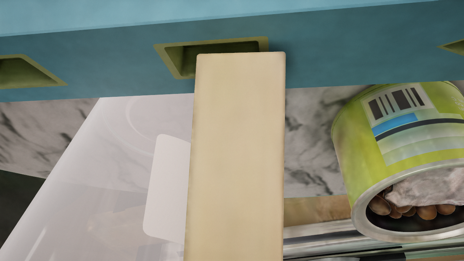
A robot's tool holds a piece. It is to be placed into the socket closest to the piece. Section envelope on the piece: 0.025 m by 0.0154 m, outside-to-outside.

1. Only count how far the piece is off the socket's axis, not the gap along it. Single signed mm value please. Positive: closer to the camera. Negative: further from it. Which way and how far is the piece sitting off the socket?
2.5
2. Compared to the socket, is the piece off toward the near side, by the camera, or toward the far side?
Toward the near side, 2.5 mm.
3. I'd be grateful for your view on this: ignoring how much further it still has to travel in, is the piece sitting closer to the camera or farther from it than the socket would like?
closer
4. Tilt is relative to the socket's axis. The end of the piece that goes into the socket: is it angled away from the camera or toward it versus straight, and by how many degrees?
Toward the camera, 8.5°
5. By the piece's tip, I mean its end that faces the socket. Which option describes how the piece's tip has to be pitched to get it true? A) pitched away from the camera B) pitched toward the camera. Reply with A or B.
A
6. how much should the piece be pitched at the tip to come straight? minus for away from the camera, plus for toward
-8.5°
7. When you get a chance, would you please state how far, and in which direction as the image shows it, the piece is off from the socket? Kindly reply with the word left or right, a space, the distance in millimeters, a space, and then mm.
right 8.4 mm
